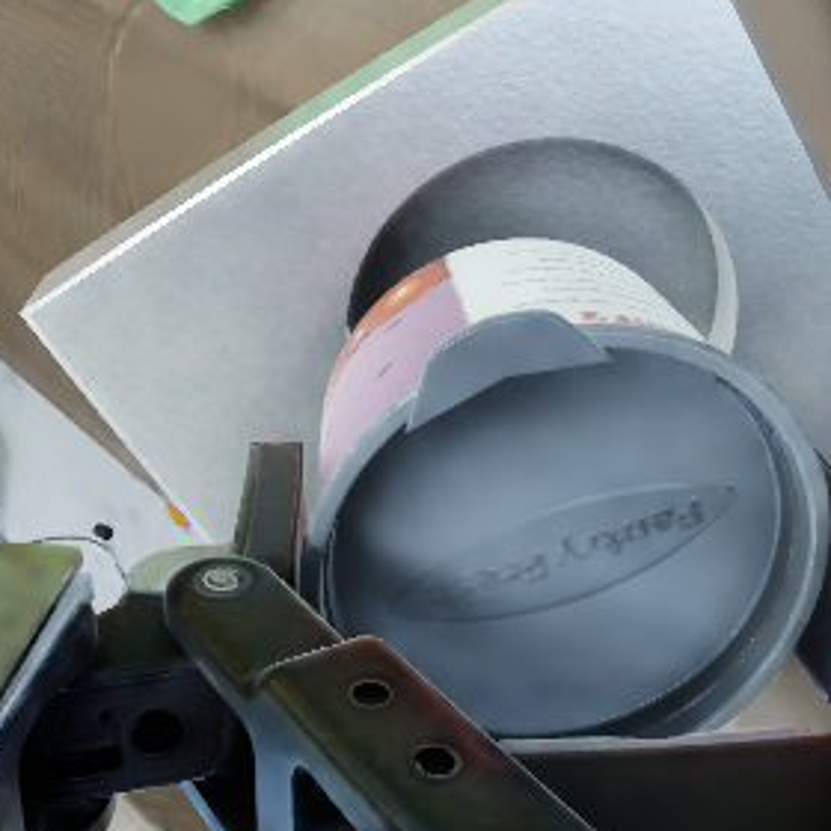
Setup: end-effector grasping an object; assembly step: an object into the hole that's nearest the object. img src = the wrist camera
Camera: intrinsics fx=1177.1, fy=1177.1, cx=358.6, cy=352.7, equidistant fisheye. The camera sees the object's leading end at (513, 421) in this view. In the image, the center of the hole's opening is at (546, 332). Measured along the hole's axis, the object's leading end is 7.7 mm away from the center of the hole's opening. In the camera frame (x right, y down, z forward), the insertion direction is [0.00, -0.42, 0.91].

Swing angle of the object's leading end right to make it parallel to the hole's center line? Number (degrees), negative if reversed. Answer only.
3

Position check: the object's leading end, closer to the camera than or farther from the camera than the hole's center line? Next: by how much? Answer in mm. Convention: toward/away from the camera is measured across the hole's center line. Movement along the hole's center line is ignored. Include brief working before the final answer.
Leading end at (513, 421), hole at (546, 332)
Gap along the axis ≈ 7.7 mm
Pushed straight in, it lands at (507, 399)
Its miss has a component of 53.7 px farther from the camera
Scale that way ≈ 5.42 px/mm
Offset = 53.7 / 5.42 = 9.9 mm
Answer: 9.9 mm farther

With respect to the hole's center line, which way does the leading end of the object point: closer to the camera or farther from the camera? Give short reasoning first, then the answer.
If it were straight, the object would be seen about 29° from end-on
It's seen about 25° from end-on
Its rear end leans 29 - 25 = 4° closer to the camera, so its leading end points farther from the camera
Answer: Farther

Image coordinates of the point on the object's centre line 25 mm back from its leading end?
(539, 491)

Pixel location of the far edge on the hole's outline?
(590, 494)

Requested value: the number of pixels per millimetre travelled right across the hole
6.1

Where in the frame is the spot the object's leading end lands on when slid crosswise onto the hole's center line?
(553, 352)

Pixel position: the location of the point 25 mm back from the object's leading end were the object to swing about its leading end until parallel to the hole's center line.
(532, 504)
